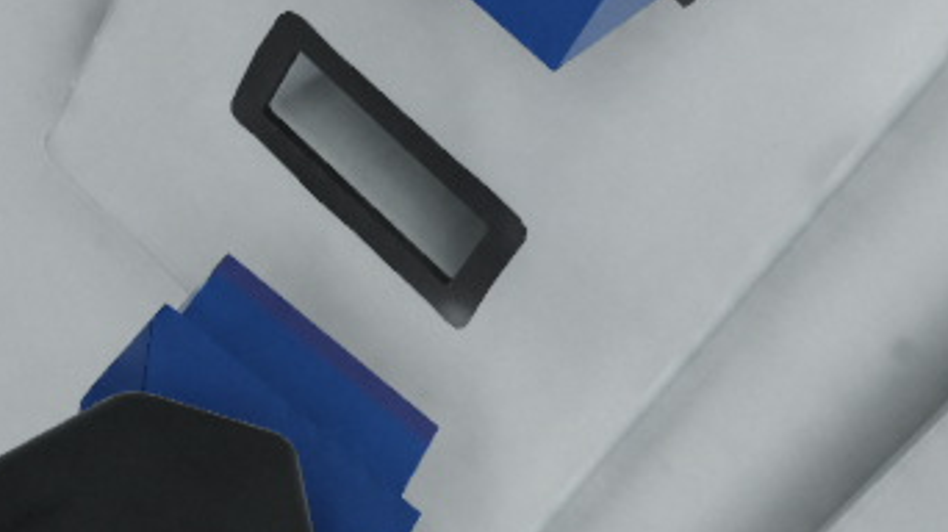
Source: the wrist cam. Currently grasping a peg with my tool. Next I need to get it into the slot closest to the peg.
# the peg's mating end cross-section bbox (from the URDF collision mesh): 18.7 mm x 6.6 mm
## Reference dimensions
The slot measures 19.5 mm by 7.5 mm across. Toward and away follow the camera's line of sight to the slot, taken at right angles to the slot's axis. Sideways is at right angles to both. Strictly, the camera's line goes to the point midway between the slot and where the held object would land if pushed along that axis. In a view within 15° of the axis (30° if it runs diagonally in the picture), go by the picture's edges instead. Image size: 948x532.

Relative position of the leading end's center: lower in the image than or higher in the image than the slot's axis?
Lower

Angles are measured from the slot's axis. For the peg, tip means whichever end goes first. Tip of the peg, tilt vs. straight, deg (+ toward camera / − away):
-11°

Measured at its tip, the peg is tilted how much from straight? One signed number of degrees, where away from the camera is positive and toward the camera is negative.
+11°

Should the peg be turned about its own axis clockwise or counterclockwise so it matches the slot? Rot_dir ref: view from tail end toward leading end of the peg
Counterclockwise

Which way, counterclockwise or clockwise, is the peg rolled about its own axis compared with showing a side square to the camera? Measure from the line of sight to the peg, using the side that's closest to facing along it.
Clockwise

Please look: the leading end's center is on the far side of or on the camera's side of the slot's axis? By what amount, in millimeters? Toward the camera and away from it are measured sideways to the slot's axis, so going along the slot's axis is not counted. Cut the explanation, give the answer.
Camera's side, 0.2 mm

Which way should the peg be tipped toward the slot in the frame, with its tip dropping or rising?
dropping

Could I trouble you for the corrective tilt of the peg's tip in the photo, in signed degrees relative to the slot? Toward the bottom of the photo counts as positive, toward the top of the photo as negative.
+12°

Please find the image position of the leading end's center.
(308, 366)

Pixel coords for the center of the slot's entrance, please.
(372, 167)

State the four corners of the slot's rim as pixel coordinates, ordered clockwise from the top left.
(297, 46), (491, 227), (447, 288), (259, 111)

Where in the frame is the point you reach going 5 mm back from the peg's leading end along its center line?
(281, 406)

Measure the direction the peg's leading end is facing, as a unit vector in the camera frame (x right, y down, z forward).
[0.41, -0.46, 0.79]

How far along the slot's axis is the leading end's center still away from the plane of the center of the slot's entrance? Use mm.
16.6 mm

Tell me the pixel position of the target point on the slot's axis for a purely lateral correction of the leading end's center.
(232, 266)

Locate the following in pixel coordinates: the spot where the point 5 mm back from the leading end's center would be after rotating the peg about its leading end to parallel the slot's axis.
(263, 400)

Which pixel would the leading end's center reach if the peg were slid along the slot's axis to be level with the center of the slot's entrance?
(444, 261)

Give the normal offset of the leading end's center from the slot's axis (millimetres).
8.6 mm
